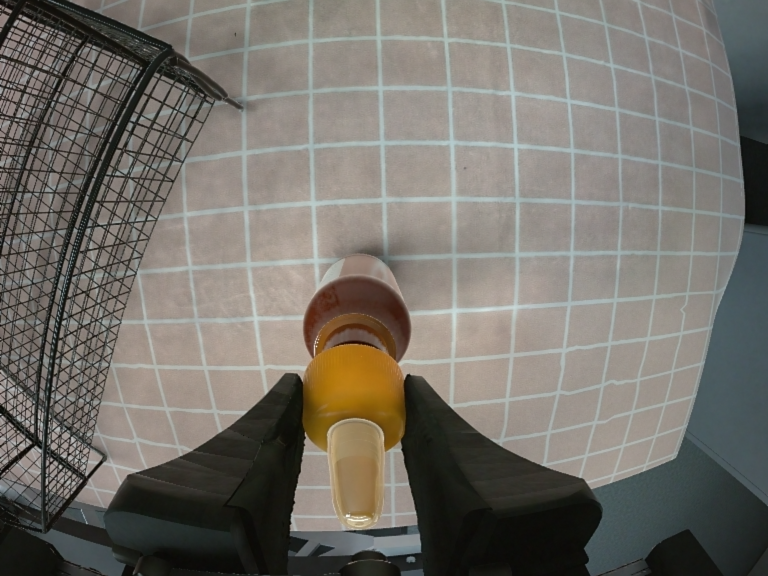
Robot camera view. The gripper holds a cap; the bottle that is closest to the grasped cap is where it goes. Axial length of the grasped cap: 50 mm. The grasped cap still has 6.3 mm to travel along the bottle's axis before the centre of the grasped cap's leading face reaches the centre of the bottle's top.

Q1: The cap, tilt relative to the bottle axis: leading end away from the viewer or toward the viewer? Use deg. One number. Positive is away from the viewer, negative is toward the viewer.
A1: -16
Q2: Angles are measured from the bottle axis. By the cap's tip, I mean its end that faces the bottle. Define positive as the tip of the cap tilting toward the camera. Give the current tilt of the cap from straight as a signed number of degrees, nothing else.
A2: 16
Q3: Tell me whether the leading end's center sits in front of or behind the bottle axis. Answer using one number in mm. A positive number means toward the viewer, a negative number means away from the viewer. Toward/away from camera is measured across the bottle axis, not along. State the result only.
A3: -0.2
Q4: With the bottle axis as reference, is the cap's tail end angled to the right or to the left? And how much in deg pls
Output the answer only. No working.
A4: Right, 2°
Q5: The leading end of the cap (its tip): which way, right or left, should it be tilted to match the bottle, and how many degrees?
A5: Right, 2°
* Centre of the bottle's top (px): (355, 374)
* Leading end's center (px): (353, 383)
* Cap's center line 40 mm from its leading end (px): (354, 491)
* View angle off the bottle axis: 25°
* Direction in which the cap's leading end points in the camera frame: [-0.06, -0.47, 0.88]
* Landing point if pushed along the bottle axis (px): (353, 375)
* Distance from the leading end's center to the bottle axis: 0.4 mm
